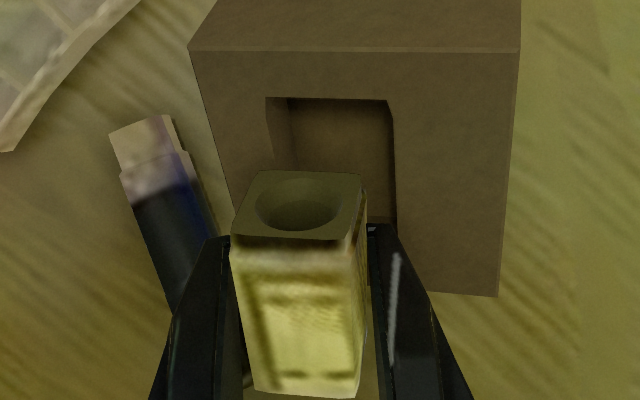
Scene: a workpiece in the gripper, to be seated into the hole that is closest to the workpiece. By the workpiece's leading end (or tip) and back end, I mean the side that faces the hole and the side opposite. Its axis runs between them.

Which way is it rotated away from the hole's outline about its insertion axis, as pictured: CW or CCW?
CW
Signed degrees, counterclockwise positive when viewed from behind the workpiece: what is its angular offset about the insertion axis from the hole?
-2
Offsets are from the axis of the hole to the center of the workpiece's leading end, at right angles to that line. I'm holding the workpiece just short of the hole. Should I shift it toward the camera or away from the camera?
I should shift it toward the camera.
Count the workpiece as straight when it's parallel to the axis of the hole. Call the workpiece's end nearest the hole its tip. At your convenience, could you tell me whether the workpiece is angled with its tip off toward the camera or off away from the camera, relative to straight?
Away
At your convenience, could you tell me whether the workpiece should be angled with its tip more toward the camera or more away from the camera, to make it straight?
Toward
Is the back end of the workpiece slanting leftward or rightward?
It slants rightward.
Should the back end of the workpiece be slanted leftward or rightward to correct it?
It should be slanted leftward.
